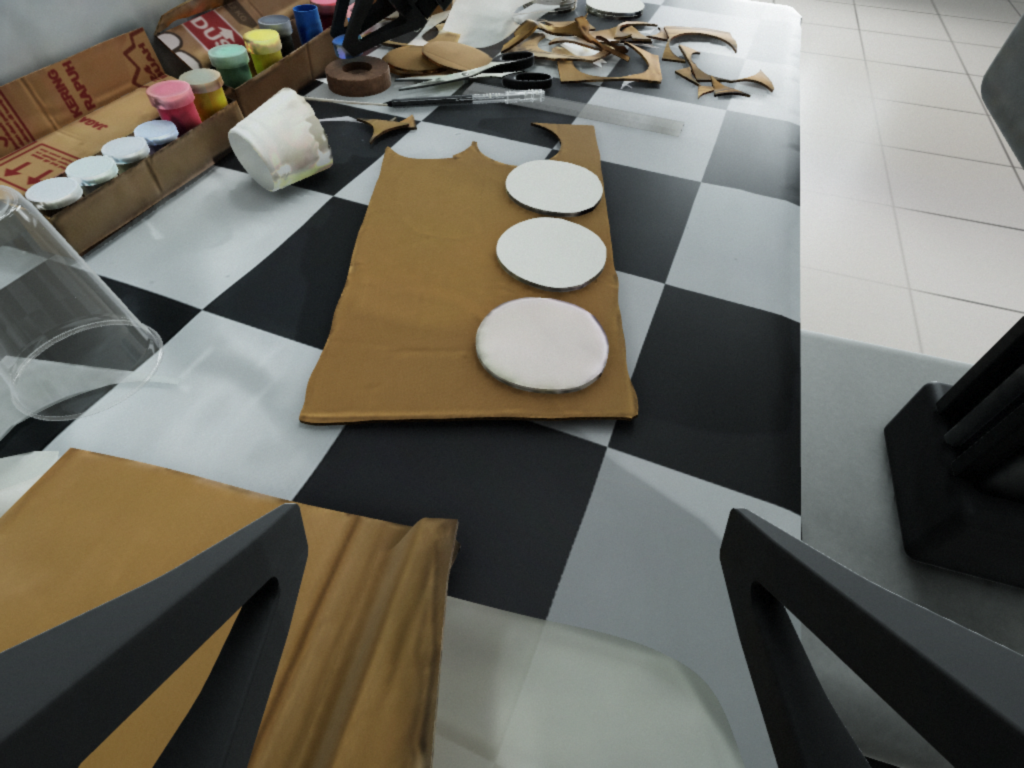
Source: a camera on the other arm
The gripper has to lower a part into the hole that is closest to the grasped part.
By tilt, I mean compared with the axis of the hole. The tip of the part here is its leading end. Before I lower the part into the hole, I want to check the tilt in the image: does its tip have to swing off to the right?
No
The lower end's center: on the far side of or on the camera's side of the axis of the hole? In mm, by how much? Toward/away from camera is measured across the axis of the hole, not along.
Can't tell exactly from this view: somewhere between 8 mm to the far side and 19 mm to the far side. I'd look again from closer, or from another side.
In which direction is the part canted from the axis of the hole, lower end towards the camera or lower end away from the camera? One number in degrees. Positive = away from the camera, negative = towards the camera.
1.7
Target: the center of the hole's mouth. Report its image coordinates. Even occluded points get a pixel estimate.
(357, 67)
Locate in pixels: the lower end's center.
(350, 52)
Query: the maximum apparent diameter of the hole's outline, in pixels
31 px
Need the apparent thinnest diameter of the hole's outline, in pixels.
12 px
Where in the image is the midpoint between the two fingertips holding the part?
(341, 46)
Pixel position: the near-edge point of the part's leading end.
(351, 58)
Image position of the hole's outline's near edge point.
(358, 73)
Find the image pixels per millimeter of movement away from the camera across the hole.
0.4
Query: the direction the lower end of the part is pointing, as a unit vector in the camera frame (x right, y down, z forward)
[0.07, 0.60, 0.80]
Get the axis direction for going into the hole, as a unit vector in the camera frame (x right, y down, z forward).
[-0.02, 0.64, 0.77]
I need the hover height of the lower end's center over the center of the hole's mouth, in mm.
8 mm
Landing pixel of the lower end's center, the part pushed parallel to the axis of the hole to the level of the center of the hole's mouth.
(352, 61)
